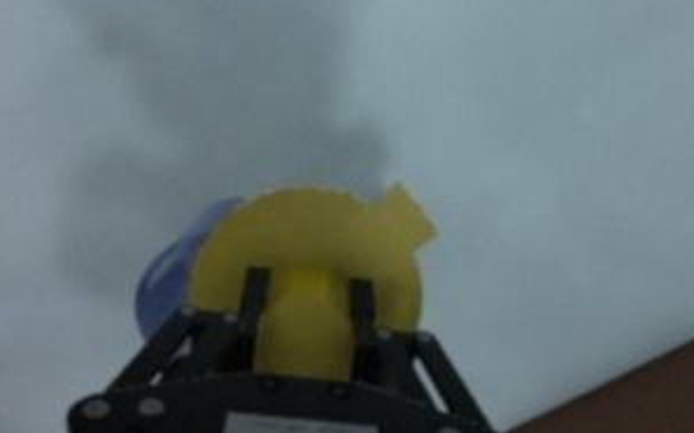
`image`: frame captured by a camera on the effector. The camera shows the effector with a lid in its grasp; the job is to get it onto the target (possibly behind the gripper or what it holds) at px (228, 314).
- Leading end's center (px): (306, 287)
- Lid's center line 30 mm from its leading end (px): (304, 327)
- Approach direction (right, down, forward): [-0.02, -0.43, 0.90]
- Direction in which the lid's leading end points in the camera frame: [-0.04, -0.27, 0.96]
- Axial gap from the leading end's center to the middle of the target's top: 28.5 mm
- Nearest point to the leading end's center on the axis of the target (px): (217, 363)
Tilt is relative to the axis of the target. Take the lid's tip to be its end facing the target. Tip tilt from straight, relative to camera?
10° away from the camera.
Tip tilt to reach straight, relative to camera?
10° toward the camera.
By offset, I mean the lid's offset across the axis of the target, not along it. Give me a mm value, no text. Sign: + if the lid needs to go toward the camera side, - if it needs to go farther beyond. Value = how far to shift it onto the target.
-33.5
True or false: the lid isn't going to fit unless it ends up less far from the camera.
False
